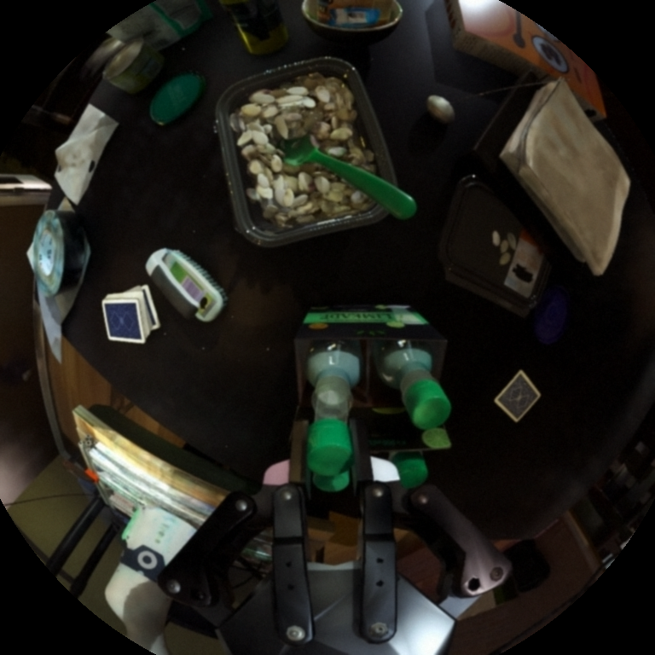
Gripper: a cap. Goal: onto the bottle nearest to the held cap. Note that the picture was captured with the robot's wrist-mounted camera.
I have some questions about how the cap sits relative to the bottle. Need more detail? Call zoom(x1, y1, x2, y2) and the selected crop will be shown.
zoom(270, 400, 370, 500)
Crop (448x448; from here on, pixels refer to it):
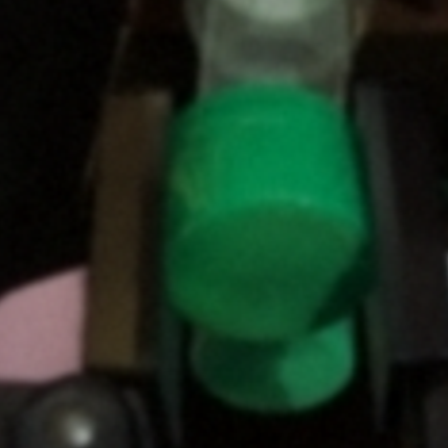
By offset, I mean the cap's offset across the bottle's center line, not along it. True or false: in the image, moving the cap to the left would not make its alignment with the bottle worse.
False
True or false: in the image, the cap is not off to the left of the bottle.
False
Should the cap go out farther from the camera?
No
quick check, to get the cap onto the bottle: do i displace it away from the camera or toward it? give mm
toward the camera, 3.1 mm
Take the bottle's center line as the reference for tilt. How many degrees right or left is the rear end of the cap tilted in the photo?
5° right.
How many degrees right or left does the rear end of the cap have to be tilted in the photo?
5° left.
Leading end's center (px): (261, 159)
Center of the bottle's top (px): (272, 88)
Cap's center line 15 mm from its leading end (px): (266, 247)
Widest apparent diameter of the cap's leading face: 202 px
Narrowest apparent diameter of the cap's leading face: 146 px
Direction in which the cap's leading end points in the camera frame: [-0.04, -0.30, 0.95]
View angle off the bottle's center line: 38°
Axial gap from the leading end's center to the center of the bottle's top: 10.4 mm
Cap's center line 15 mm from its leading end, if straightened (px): (255, 246)
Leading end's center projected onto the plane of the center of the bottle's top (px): (264, 106)
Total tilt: 5°
